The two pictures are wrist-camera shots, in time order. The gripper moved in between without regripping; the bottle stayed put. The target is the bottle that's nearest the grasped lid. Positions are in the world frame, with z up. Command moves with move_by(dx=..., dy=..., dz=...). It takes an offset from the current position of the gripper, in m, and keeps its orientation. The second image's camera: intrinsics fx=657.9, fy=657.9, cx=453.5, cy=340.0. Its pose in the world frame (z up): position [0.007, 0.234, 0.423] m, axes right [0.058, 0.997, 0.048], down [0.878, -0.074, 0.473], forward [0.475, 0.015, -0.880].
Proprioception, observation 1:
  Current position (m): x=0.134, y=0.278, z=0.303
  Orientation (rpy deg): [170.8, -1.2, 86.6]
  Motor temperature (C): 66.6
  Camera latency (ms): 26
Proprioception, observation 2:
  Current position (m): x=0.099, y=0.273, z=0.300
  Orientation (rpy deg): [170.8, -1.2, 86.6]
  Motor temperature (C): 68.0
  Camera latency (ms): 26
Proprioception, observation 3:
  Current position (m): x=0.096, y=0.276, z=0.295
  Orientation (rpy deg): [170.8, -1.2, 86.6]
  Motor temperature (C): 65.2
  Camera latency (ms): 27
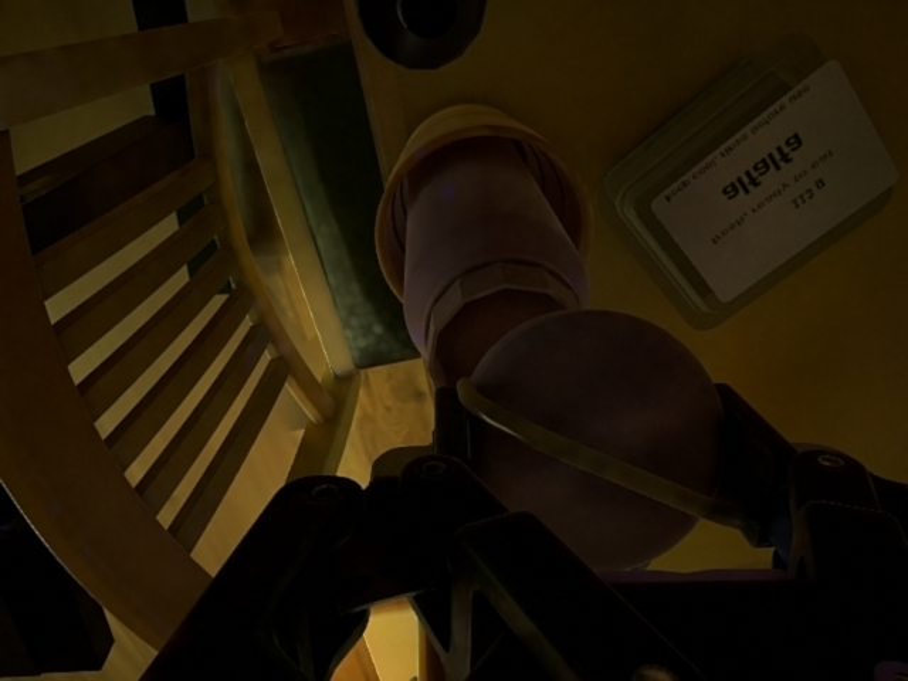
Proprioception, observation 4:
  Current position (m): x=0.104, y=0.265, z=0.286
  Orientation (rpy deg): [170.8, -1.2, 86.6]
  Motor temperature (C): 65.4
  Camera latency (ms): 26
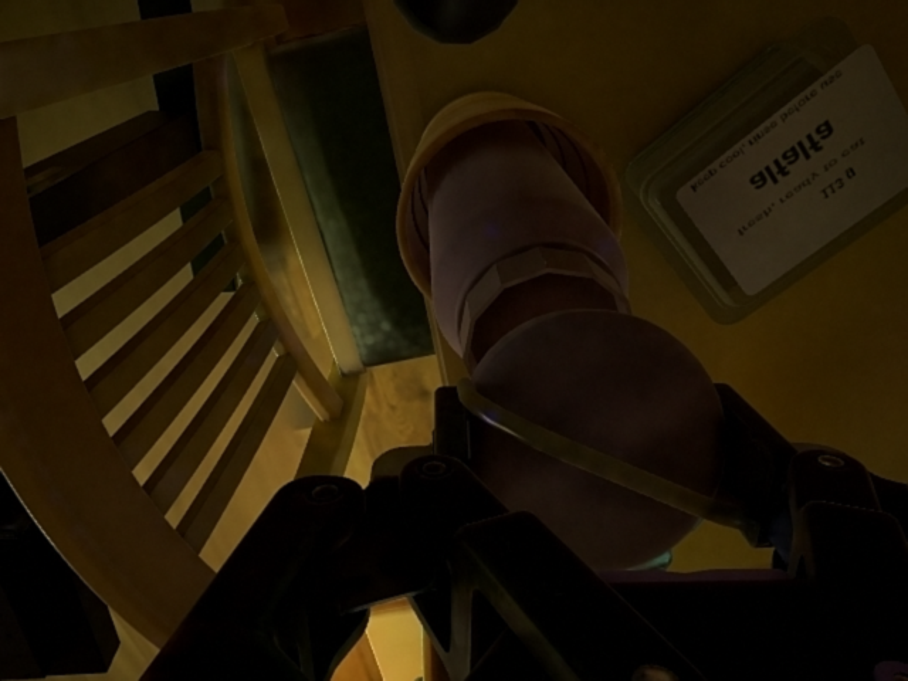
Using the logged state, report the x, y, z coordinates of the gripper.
x=0.104, y=0.265, z=0.286
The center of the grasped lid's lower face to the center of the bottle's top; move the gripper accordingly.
move_by(dx=0.000, dy=0.000, dz=-0.041)
